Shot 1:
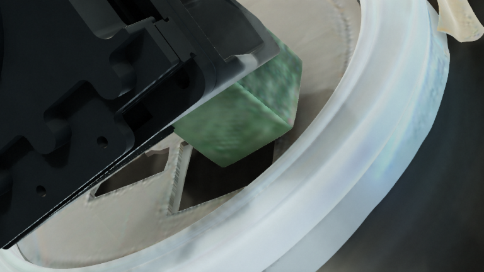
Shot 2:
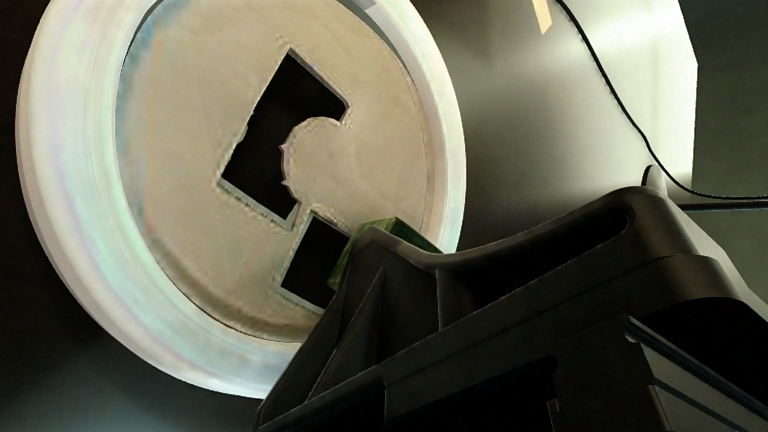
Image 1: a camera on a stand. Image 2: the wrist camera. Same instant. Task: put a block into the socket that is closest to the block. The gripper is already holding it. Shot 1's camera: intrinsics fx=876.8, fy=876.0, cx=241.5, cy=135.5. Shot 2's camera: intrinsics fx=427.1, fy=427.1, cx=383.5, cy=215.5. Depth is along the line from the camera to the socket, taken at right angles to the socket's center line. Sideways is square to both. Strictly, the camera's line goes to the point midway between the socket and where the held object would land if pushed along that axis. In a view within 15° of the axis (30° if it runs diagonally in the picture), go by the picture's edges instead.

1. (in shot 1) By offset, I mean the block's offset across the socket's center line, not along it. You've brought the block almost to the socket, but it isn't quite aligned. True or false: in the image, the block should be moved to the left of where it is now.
True
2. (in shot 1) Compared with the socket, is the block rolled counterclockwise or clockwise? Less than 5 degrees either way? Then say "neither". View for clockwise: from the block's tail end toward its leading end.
clockwise
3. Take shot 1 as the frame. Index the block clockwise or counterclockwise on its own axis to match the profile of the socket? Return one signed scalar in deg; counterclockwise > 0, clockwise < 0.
7
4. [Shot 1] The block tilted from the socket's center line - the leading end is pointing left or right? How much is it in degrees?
13 degrees right
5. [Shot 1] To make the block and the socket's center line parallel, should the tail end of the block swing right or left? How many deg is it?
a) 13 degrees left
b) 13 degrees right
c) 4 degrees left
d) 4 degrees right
b
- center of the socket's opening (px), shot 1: (223, 157)
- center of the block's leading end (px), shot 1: (264, 115)
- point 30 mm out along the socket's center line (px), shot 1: (167, 88)
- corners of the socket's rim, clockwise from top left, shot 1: (180, 142), (278, 100), (273, 175), (166, 218)
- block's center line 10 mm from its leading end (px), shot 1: (241, 96)
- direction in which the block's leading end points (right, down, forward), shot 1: [0.71, 0.56, 0.44]
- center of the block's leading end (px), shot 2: (368, 271)
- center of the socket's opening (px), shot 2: (329, 269)
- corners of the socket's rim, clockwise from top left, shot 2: (311, 208), (373, 249), (345, 325), (274, 293)
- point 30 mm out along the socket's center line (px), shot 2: (381, 273)
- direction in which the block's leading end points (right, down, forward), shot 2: [-0.53, 0.12, 0.84]
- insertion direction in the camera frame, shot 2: [-0.70, 0.03, 0.71]
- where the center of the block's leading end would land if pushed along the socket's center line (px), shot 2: (362, 270)
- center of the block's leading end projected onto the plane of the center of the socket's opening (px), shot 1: (271, 124)
